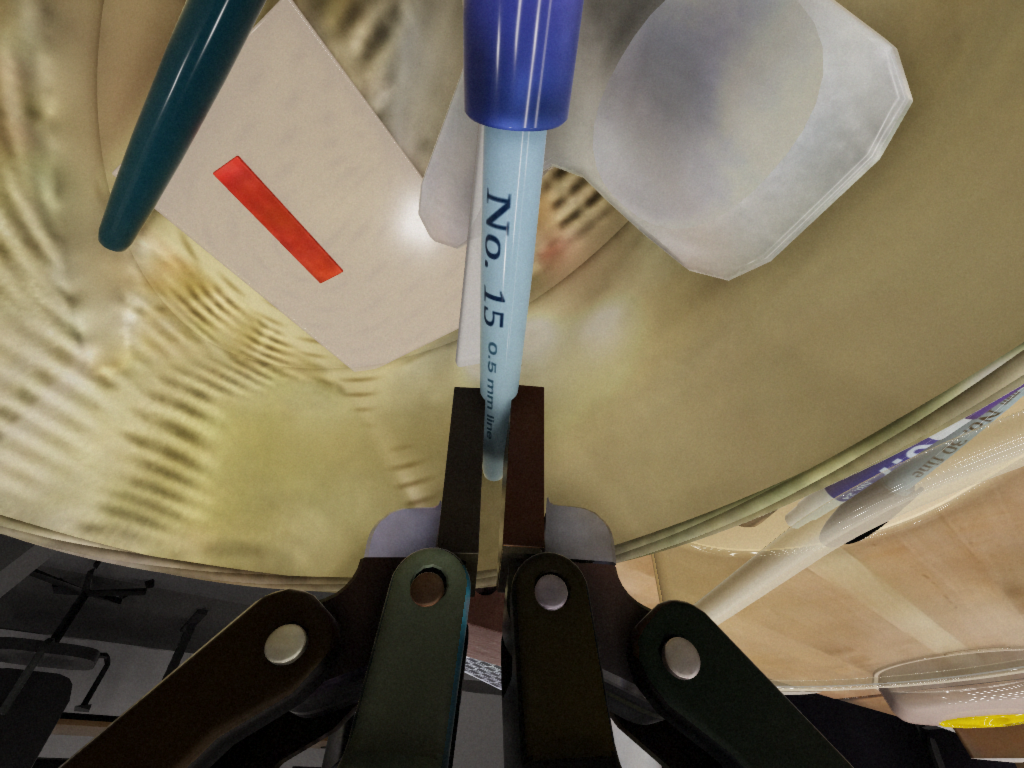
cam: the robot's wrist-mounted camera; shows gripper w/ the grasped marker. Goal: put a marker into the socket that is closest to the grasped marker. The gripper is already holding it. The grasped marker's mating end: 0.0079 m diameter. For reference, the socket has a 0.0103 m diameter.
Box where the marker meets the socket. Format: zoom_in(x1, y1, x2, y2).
zoom_in(290, 400, 610, 720)
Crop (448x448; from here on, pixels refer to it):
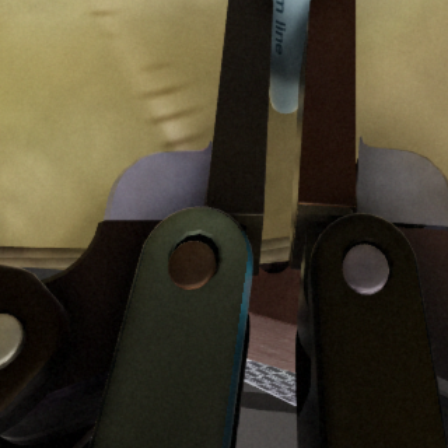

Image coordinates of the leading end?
(285, 103)

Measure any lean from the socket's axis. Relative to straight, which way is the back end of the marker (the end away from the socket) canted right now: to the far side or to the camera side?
Far side

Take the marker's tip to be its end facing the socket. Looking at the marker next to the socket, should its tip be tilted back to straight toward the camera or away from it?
Its tip should be tilted back away from the camera.

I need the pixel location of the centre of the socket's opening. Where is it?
(273, 253)

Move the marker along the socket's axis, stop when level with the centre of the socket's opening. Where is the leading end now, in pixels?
(272, 244)

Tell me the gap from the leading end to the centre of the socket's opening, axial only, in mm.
73.5

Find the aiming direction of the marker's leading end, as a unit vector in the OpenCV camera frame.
[-0.07, 0.70, 0.71]

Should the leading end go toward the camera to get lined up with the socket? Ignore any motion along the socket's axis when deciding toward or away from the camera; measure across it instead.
Yes

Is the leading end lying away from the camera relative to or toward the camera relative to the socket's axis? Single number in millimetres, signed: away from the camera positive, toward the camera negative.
2.3

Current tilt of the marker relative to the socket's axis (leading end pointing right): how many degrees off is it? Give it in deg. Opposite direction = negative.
1
